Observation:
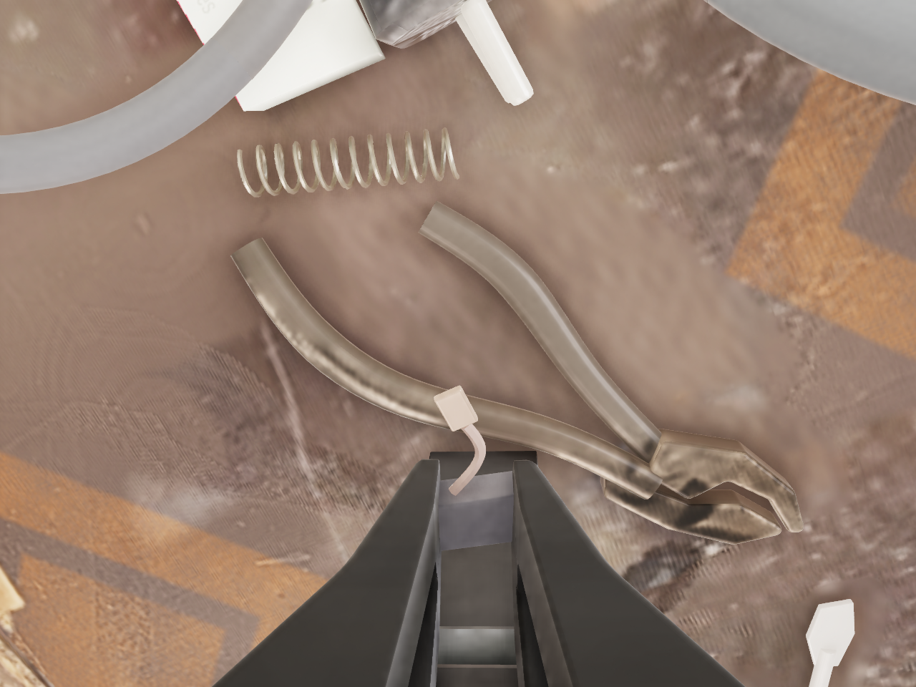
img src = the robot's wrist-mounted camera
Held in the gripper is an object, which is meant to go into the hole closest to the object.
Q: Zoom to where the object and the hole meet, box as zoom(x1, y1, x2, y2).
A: zoom(250, 197, 740, 687)
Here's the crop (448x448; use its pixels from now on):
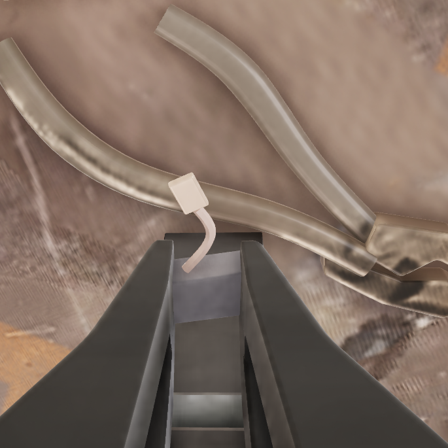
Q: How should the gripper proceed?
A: Swing the object's rear end 16.5° further from the camera, pivoting on its leading end. Roll it 10.2° clockwise, as seen from its rear end. Then guide it straight in.
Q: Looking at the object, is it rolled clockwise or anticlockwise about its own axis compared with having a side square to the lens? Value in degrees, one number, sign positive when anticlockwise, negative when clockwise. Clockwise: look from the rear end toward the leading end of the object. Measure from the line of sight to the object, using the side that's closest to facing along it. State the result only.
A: 7.4
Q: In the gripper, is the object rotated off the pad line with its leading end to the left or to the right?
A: right
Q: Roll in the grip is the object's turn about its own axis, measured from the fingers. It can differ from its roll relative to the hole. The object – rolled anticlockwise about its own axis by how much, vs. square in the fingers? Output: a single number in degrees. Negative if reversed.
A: 8.9
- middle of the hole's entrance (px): [211, 410]
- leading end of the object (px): [206, 308]
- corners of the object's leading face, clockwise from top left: [168, 302], [240, 292], [246, 315], [172, 325]
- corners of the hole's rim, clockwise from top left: [168, 394], [255, 395], [257, 427], [165, 427]
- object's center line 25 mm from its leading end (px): [202, 193]
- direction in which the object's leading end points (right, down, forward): [0.04, 0.81, 0.58]
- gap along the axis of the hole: 21.0 mm
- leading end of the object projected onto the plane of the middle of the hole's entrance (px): [210, 412]
